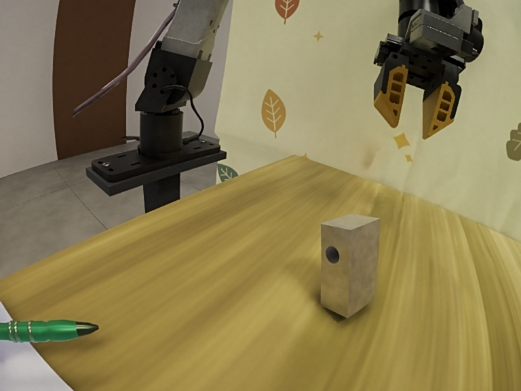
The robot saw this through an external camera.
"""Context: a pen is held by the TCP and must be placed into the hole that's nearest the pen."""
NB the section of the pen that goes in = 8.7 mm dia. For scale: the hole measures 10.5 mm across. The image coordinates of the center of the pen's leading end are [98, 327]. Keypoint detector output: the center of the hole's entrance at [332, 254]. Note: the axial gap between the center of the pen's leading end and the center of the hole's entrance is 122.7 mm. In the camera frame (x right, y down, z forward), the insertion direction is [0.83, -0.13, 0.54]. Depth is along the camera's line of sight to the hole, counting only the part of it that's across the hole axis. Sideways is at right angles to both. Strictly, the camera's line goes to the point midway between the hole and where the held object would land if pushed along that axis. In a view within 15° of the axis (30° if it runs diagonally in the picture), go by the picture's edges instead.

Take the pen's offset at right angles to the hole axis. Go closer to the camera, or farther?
Closer.
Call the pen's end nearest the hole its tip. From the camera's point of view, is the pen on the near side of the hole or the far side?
The far side.
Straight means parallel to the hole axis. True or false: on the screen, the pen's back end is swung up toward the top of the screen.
True
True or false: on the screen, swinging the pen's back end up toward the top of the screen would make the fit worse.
True
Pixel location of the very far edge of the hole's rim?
[326, 257]
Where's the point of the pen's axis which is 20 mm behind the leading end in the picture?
[54, 330]
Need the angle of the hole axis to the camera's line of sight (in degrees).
45.5°
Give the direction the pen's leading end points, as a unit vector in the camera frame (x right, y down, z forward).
[0.86, -0.06, 0.51]
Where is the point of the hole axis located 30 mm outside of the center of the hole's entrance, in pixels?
[292, 271]
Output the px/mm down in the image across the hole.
1.7
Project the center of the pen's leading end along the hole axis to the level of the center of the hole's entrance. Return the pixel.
[326, 256]
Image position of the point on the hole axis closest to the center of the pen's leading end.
[96, 329]
